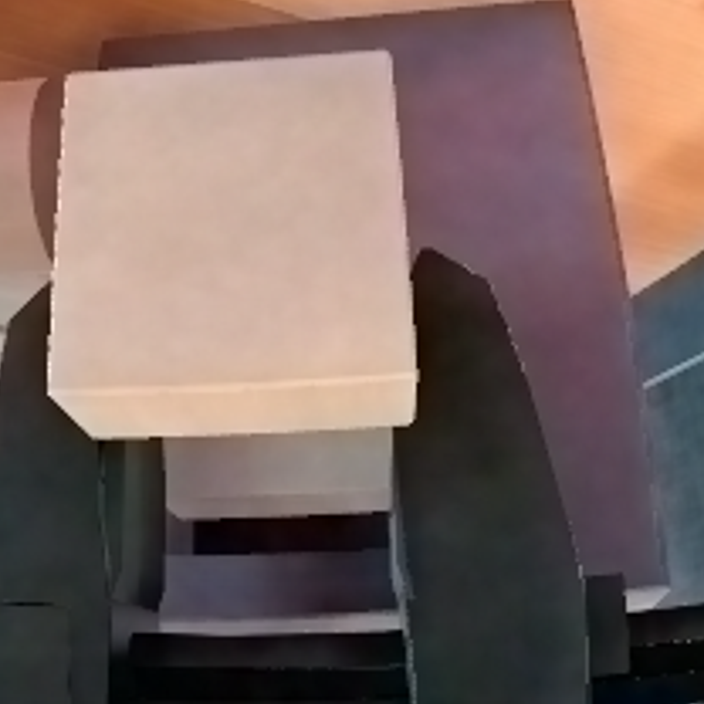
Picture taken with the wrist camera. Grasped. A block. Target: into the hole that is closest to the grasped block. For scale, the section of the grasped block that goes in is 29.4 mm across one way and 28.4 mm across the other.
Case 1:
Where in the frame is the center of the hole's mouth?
(270, 442)

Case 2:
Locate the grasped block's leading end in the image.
(288, 405)

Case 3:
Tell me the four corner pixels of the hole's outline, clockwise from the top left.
(164, 342), (378, 329), (388, 548), (156, 556)

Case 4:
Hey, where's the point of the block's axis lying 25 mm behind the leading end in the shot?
(269, 348)

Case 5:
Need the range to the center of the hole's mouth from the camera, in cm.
15.3 cm

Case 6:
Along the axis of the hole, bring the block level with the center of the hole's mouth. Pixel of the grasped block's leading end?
(292, 414)

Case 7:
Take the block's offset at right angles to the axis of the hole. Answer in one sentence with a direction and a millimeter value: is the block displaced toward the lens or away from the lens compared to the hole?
It is displaced 2.6 mm away from the lens.

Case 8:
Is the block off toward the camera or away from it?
away

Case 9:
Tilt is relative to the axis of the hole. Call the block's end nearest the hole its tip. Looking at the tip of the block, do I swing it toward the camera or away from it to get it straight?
Toward

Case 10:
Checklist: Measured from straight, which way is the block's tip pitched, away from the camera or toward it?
The tip is pitched 6° away from the camera.

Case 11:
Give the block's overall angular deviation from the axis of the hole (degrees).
6
